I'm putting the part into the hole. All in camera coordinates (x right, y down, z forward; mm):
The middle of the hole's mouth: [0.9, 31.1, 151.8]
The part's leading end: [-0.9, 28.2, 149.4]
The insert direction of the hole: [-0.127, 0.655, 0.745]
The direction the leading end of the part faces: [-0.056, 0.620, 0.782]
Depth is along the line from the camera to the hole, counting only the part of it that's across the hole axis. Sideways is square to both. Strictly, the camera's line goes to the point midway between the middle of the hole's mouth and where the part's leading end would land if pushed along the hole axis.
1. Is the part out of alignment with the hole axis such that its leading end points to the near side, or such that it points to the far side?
far side
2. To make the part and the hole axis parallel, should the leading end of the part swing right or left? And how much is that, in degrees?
3° left
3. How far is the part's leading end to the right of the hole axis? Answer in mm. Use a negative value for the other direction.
-2.3
